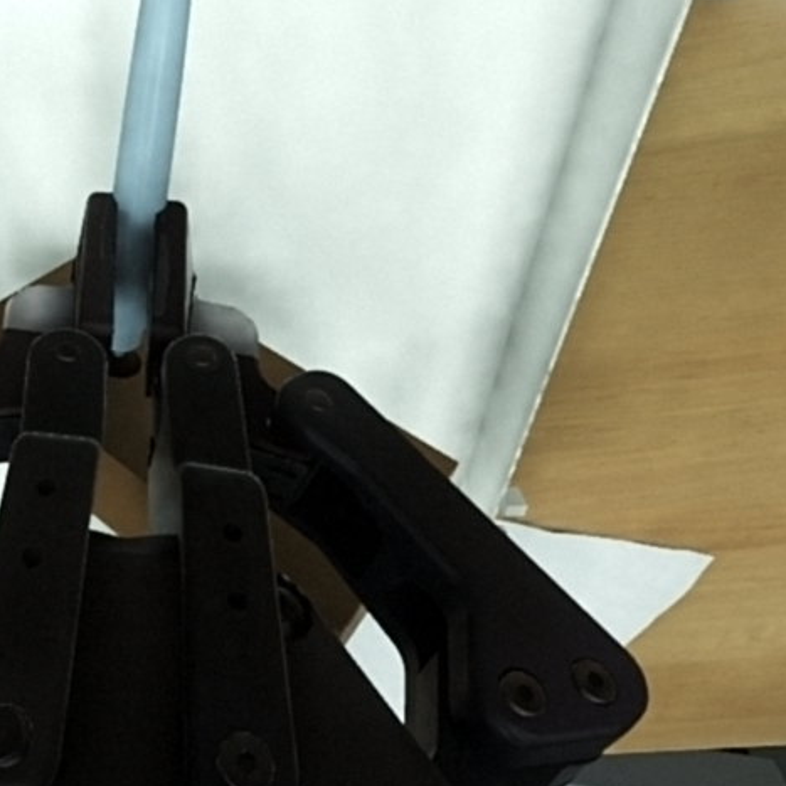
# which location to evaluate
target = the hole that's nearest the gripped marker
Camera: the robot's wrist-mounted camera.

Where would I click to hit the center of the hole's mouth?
(119, 361)
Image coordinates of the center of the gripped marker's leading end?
(118, 354)
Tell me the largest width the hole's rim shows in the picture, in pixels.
46
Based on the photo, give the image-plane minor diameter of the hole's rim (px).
32
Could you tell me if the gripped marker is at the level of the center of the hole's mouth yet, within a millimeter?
Yes
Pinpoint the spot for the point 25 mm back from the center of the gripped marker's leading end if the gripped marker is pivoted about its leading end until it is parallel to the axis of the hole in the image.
(131, 271)
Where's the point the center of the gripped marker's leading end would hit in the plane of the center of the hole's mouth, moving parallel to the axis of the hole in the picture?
(118, 355)
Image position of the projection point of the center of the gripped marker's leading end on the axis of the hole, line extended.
(119, 360)
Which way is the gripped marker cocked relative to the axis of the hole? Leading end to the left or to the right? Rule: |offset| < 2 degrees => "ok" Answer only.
ok
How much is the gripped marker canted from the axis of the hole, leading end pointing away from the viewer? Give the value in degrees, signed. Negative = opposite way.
6
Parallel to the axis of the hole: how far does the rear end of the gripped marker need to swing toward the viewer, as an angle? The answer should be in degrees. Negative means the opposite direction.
-6
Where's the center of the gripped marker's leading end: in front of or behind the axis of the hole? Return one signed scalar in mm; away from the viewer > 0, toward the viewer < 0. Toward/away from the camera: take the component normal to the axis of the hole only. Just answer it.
2.1
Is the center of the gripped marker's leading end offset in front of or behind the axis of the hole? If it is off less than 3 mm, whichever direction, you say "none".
none
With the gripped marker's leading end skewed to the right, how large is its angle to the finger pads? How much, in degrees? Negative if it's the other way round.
-1
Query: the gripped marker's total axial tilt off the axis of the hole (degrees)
6
